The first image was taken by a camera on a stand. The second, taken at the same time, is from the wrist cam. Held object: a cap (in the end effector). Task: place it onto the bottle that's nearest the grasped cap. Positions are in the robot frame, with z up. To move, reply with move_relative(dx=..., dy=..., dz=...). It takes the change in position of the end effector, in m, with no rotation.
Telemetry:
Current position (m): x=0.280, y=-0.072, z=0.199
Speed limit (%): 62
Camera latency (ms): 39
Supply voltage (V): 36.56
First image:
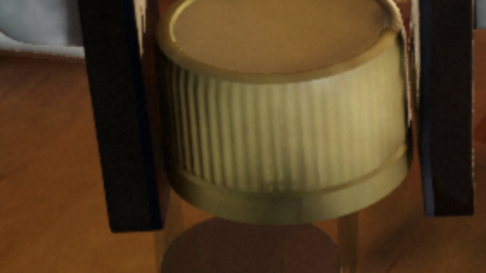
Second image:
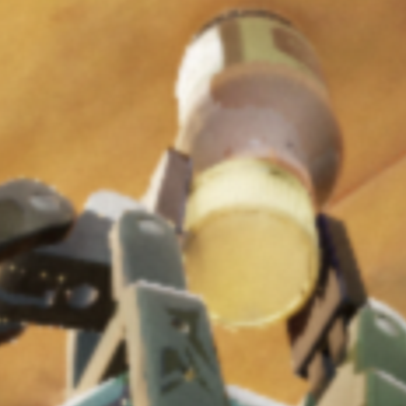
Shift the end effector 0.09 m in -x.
move_relative(dx=-0.090, dy=0.000, dz=0.000)
